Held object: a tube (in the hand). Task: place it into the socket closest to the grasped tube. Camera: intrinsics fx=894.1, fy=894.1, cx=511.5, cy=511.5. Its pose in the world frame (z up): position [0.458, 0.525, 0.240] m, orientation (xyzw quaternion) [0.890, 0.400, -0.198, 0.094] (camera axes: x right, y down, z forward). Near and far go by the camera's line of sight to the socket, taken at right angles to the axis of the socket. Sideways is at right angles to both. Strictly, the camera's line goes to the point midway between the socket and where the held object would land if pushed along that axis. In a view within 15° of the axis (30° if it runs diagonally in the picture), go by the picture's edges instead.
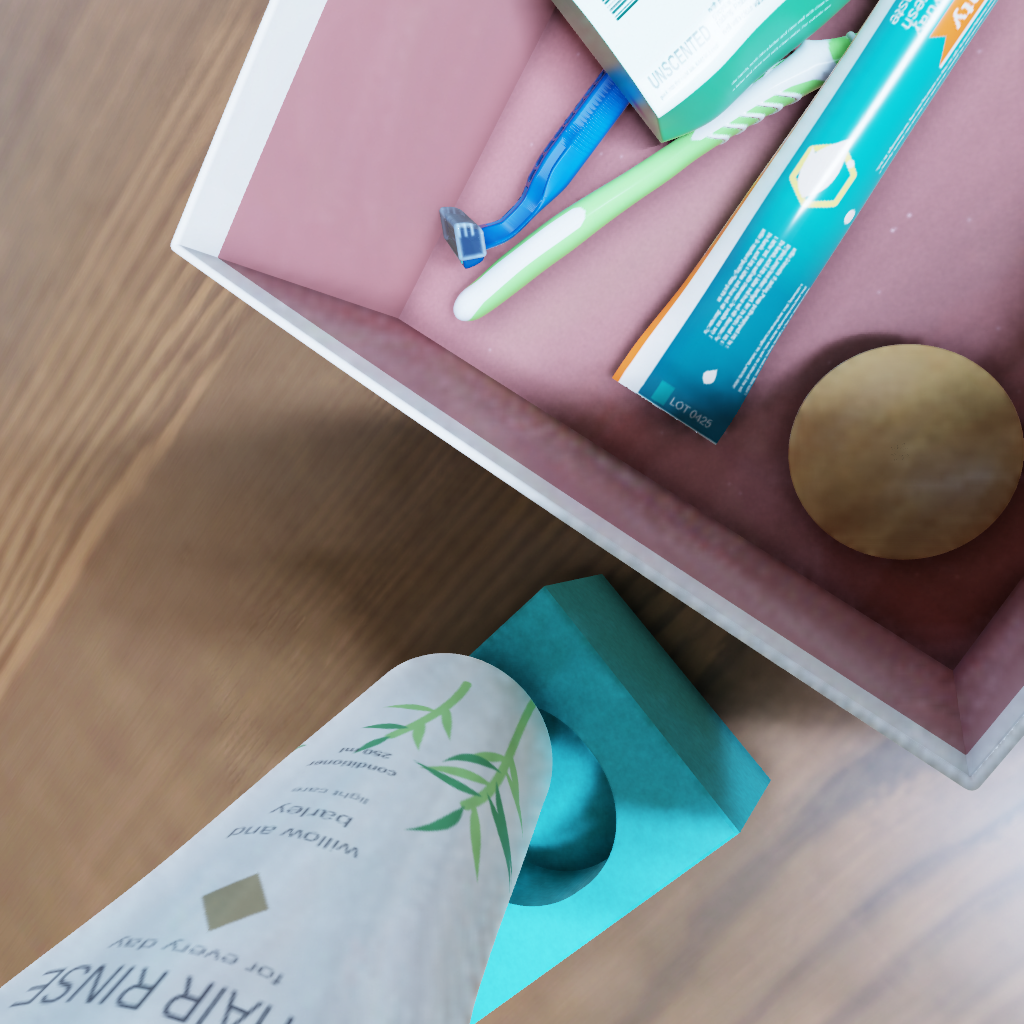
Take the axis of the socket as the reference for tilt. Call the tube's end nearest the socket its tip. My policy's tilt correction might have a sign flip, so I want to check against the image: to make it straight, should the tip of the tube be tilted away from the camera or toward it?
The tip should be tilted toward the camera.
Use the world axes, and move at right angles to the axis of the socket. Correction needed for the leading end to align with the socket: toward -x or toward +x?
+x
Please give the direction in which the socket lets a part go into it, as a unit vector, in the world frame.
[0.00, 0.00, -1.00]
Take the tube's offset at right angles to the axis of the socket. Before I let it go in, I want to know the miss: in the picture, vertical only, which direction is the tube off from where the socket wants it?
Up
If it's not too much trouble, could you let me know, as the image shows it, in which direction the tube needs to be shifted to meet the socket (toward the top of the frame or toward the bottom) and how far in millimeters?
Toward the bottom of the frame, 18.3 mm
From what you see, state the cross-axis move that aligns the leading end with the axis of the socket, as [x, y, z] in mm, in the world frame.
[18.3, -1.1, 0.0]
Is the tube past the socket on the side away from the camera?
Yes
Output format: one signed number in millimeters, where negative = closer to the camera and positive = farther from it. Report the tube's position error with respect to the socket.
1.4
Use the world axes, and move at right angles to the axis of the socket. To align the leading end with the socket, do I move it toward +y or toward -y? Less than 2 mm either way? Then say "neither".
neither
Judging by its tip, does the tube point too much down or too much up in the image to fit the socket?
up
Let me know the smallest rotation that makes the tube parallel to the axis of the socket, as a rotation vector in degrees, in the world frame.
[3, -13, 0]
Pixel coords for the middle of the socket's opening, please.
[514, 803]
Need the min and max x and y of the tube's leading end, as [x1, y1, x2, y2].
[361, 651, 553, 842]
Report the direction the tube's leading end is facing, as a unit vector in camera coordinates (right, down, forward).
[0.25, -0.15, 0.96]
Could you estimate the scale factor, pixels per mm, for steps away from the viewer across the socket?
3.5
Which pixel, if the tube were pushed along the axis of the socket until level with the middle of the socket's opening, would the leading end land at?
[473, 739]
